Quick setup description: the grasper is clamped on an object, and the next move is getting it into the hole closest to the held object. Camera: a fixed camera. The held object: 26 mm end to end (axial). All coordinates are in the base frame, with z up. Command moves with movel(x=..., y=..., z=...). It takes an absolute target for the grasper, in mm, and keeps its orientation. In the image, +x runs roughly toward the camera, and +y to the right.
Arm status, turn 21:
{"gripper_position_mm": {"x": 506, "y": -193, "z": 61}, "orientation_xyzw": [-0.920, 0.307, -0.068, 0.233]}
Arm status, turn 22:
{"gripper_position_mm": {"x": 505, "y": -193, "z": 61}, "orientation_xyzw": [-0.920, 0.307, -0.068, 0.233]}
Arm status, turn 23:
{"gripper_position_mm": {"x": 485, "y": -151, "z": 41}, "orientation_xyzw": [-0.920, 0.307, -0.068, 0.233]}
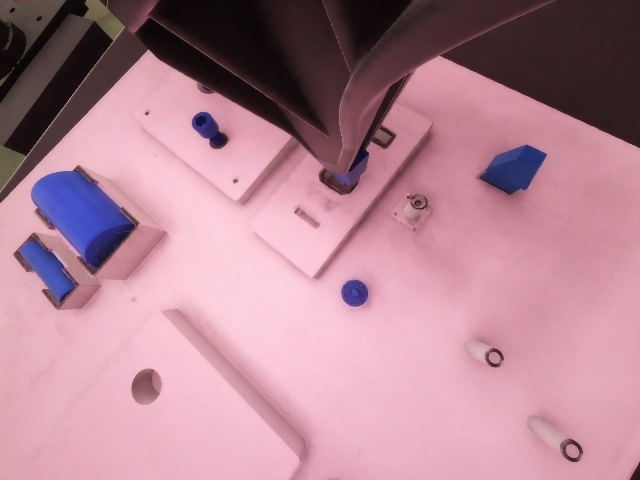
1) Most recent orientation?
[-0.920, 0.307, -0.068, 0.233]
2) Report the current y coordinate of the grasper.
-151 mm
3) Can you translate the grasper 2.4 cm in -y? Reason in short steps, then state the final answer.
Now at {"x": 485, "y": -151, "z": 41}
Move by {"x": 0, "y": -24, "z": 0}
x: 485 + 0 = 485
y: -151 - 24 = -175
z: 41 + 0 = 41
So: movel(x=485, y=-175, z=41)
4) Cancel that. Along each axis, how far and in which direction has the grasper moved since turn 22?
{"x": -20, "y": 42, "z": -20}
